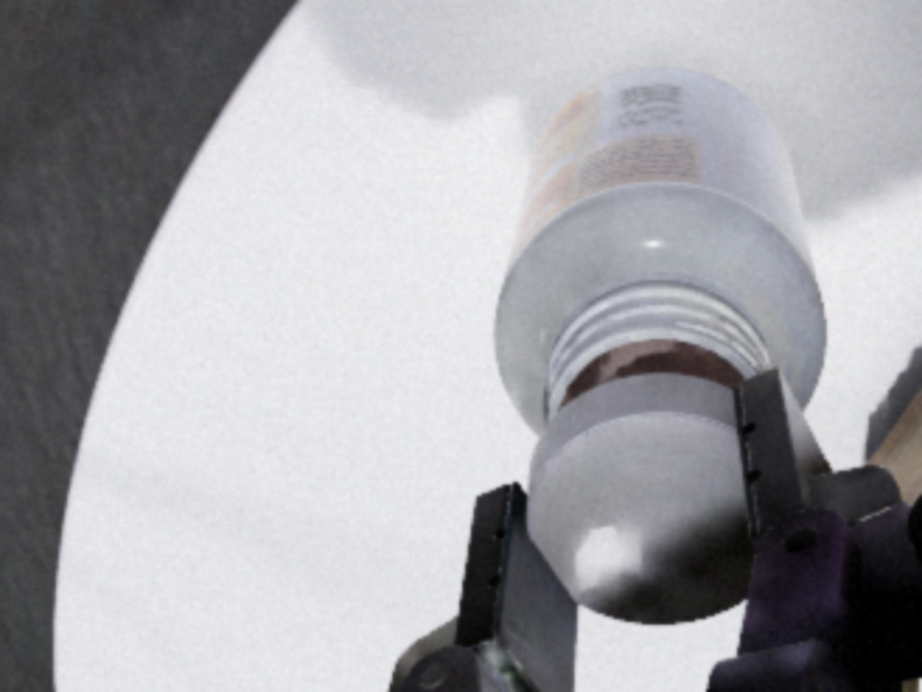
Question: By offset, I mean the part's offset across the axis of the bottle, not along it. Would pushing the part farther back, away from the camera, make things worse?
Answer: Yes
